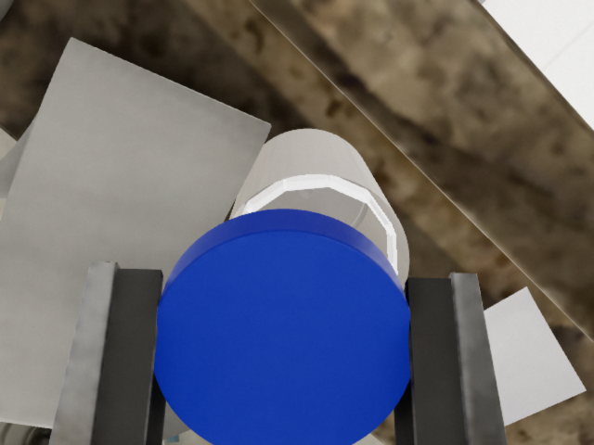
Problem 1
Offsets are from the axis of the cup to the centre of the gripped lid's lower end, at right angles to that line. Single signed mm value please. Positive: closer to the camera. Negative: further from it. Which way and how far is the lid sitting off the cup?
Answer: 3
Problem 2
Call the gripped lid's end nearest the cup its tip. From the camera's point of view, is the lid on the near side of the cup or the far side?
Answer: The near side.
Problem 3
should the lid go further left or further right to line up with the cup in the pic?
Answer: further right
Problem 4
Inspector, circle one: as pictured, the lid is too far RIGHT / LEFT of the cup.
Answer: Left
